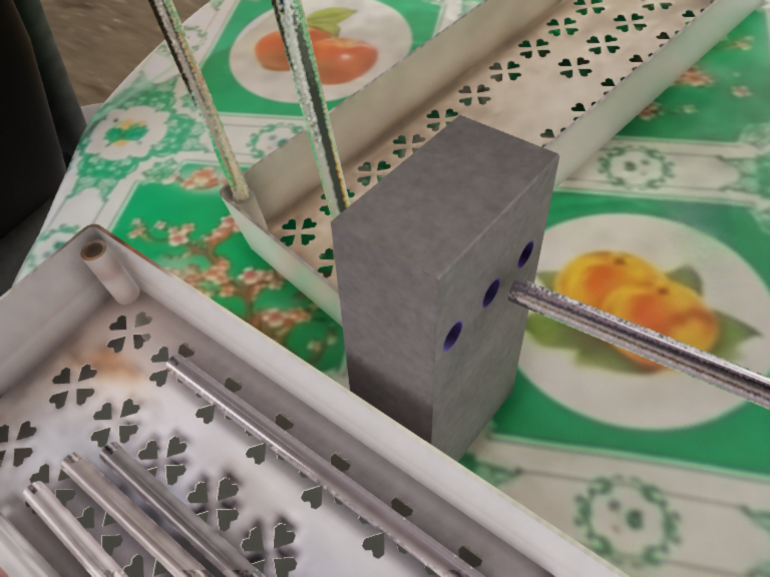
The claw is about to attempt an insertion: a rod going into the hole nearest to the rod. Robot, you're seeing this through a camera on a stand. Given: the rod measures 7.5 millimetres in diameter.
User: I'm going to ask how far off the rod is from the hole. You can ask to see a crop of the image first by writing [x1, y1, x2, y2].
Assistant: [460, 250, 580, 370]
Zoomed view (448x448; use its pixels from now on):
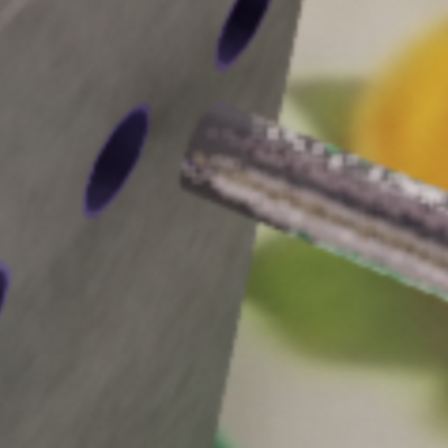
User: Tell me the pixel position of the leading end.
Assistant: (202, 146)
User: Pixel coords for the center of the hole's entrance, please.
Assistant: (116, 160)
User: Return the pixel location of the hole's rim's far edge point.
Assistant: (132, 168)
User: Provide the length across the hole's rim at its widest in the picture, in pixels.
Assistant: 113
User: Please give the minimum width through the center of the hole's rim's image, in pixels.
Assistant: 34
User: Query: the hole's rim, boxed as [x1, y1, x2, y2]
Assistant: [85, 109, 147, 211]
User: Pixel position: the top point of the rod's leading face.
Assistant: (221, 101)
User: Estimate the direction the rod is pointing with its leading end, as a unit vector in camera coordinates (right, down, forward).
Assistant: [-0.82, -0.37, 0.44]
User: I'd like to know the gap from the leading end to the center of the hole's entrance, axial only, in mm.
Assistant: 4.8
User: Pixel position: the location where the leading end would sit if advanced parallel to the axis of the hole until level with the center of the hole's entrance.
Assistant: (149, 119)
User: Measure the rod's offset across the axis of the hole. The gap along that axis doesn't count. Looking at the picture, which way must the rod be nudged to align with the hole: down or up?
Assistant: Down
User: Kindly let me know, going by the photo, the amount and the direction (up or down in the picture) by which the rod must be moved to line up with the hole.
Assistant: Down, 4.1 mm
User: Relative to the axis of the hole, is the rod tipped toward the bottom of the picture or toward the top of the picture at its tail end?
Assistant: Up
